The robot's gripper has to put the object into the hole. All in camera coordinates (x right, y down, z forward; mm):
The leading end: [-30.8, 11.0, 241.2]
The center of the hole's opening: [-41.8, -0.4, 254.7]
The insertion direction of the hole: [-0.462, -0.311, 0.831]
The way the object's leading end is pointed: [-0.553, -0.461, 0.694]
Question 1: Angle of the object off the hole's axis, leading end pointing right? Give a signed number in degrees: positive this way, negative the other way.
-7
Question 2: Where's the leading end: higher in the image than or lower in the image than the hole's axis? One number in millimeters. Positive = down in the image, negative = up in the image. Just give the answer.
6
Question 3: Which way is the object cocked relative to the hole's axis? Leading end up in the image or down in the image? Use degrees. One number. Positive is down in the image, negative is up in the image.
-11
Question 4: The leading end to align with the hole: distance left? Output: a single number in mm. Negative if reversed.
2
